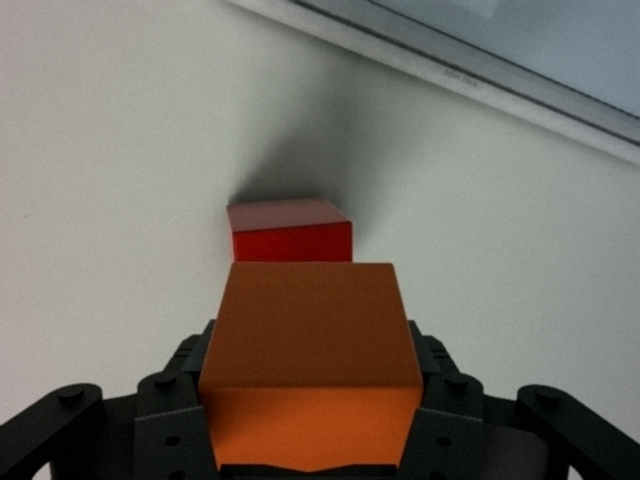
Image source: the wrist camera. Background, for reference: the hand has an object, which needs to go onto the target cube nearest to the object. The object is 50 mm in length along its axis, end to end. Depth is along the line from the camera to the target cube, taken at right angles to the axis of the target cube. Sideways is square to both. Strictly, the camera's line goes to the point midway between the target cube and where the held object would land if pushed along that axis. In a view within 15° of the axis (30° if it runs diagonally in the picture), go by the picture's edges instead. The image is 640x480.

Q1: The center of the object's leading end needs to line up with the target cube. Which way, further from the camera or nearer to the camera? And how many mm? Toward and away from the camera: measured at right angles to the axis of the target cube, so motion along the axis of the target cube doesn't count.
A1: 4.5 mm further
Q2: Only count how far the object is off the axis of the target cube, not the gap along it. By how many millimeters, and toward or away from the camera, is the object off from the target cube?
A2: 4.5 mm toward the camera.
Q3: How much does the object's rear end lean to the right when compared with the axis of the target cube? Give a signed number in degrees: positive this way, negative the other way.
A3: -17
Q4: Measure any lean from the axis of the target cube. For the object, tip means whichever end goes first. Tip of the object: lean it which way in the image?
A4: Left
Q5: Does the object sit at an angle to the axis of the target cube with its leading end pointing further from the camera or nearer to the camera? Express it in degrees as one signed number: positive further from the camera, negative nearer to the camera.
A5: -8
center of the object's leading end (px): (312, 322)
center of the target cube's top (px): (296, 283)
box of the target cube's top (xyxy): [231, 221, 353, 343]
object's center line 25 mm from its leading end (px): (311, 379)
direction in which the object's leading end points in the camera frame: [-0.01, -0.51, 0.86]
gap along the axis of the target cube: 43.3 mm
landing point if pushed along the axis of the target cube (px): (290, 276)
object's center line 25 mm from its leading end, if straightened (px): (331, 362)
